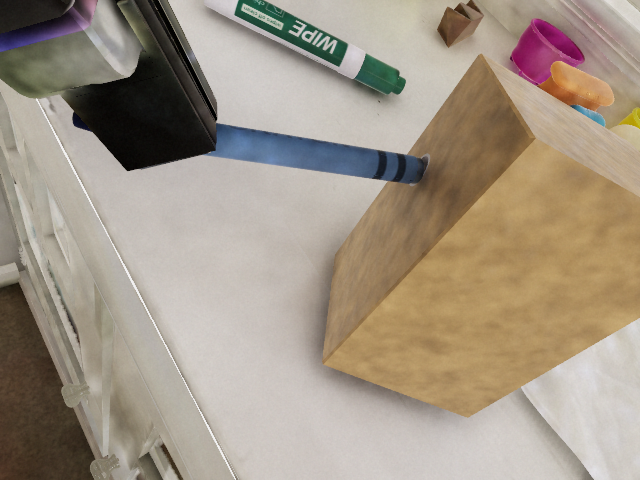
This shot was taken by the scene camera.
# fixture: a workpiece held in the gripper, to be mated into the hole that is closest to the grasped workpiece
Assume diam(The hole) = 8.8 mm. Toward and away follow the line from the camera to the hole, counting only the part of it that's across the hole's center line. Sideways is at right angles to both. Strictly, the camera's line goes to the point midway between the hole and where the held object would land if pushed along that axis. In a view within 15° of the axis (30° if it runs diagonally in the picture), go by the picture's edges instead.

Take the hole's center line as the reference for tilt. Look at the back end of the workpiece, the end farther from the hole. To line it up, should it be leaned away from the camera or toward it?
Away
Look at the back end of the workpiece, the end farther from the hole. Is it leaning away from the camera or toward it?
Toward it
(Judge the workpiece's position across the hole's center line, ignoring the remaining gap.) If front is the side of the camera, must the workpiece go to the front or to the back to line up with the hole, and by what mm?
To the back, 4.2 mm.
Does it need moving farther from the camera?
Yes.
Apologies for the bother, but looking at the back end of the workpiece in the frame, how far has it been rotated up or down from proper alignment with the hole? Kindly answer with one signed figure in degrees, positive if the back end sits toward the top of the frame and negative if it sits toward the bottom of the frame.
-15°
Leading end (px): [418, 170]
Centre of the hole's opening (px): [419, 169]
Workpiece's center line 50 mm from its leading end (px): [240, 143]
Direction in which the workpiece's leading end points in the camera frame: [0.94, 0.08, 0.32]
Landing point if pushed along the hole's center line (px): [423, 173]
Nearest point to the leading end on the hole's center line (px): [414, 167]
